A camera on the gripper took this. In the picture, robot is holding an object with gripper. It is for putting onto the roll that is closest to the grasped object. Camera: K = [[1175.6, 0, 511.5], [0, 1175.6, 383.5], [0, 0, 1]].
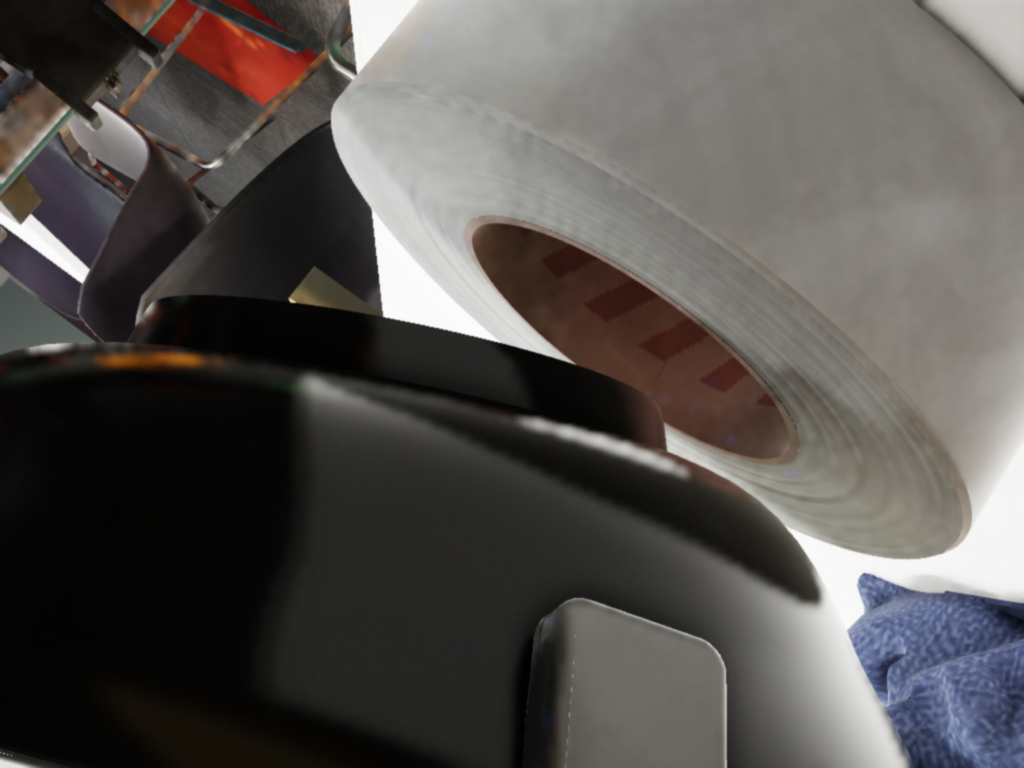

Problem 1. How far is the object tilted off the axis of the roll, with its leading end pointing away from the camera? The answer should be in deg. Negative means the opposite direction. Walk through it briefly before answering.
If it were straight, the object would be seen about 82° from end-on
It's seen about 82° from end-on
Its tail end leans 82 - 82 = 0°
Answer: 0
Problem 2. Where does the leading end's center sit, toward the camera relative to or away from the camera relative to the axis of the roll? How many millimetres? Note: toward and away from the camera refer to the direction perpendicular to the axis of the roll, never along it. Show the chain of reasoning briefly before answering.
Leading end at (407, 366), roll at (622, 346)
Gap along the axis ≈ 30.5 mm
Pushed straight on, it lands at (502, 242)
Its miss has a component of 11.8 px toward the camera
Scale that way ≈ 1.37 px/mm
Offset = 11.8 / 1.37 = 8.6 mm
Answer: toward, 8.6 mm
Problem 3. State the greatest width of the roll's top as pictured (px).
762 px
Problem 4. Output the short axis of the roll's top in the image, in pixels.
211 px
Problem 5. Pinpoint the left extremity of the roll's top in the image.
(327, 126)
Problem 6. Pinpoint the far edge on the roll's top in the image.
(563, 395)
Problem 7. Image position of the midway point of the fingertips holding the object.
(609, 643)
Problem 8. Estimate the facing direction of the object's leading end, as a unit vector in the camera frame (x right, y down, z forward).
[0.19, -0.97, 0.15]
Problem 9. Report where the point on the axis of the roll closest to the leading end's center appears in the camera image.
(533, 468)
